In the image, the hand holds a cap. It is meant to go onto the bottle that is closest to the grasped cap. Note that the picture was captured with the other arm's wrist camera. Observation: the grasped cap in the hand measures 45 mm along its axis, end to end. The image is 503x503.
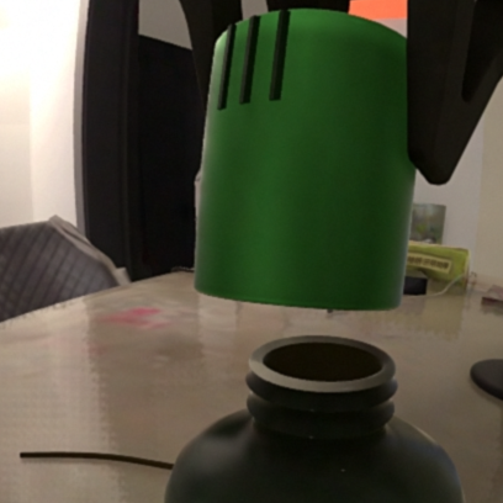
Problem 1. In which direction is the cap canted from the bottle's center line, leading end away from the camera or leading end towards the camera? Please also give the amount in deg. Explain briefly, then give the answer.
Leading end at (297, 293)
30 mm back along its center line: (312, 129)
If it were straight, that would be at (302, 125)
The difference has a component of 2.9 px away from the camera
At about 0.97 px/mm, that's 2.9 / 0.97 = 3.0 mm
Its upper end leans asin(3.0 / 30) = 6° that way, so its leading end points towards the camera
Answer: 6° towards

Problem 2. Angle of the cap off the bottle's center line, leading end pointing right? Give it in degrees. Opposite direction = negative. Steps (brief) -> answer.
Leading end at (297, 293)
30 mm back along its center line: (312, 129)
If it were straight, that would be at (302, 125)
The difference has a component of 10.3 px right
At about 5.91 px/mm, that's 10.3 / 5.91 = 1.7 mm
Its upper end leans asin(1.7 / 30) = 3° that way, so its leading end points left
Answer: -3

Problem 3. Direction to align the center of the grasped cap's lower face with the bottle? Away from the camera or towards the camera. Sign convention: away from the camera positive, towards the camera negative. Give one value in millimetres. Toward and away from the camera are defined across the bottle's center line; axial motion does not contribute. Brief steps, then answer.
Leading end at (297, 293), bottle at (323, 355)
Gap along the axis ≈ 9.2 mm
Pushed straight on, it lands at (296, 342)
Its miss has a component of 12.2 px away from the camera
Scale that way ≈ 1.84 px/mm
Offset = 12.2 / 1.84 = 6.6 mm
Answer: -6.6

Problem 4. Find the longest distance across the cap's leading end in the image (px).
207

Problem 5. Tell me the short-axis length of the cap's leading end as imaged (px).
23

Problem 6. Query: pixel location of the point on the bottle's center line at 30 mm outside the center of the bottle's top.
(330, 175)
